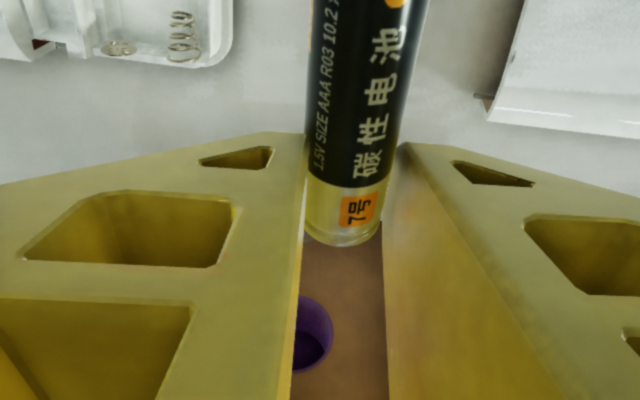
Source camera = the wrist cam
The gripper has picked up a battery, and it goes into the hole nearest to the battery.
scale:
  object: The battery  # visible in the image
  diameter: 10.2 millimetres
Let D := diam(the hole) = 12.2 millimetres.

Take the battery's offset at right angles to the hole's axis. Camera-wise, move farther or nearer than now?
Nearer
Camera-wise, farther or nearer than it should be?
Farther
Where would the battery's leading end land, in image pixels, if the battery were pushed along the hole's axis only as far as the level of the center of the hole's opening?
[328, 305]
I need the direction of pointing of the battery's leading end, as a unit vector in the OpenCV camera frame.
[-0.07, 0.70, 0.72]
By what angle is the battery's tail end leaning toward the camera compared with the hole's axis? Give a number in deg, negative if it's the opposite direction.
-9
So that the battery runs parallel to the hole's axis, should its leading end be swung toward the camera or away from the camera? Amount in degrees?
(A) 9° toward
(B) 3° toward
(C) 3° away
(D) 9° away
D
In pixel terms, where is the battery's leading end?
[338, 223]
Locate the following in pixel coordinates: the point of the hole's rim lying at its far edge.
[295, 298]
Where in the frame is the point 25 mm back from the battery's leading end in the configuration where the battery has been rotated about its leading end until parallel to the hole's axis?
[356, 71]
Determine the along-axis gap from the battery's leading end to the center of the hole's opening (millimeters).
25.8 mm
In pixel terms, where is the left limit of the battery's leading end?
[299, 221]
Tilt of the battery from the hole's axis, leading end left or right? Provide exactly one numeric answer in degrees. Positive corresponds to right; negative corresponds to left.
-1
